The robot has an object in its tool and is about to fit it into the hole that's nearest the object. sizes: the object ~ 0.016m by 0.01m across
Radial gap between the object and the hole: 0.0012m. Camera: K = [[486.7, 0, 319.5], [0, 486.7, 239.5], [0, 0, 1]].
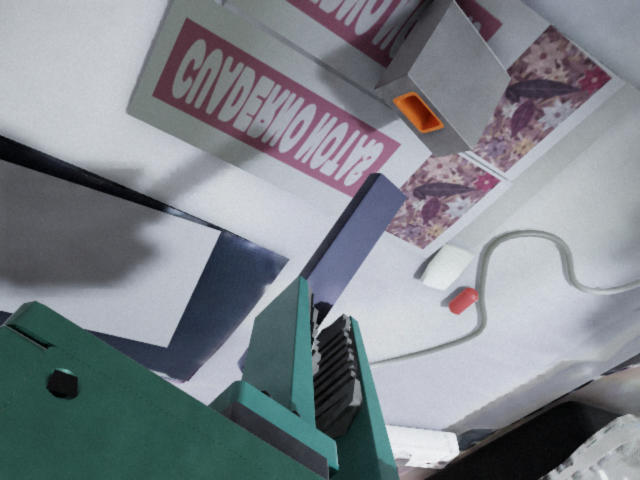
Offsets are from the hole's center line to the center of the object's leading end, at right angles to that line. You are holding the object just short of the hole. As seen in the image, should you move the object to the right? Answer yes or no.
No
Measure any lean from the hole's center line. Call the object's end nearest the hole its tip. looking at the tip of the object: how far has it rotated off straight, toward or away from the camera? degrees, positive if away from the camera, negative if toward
-10°
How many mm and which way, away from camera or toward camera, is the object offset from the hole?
2 mm toward the camera.
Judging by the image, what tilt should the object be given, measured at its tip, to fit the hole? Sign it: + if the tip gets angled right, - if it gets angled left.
-4°
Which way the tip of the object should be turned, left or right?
It should be turned to the left.
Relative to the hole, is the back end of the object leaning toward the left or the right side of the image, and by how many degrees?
Toward the left side, 4 degrees
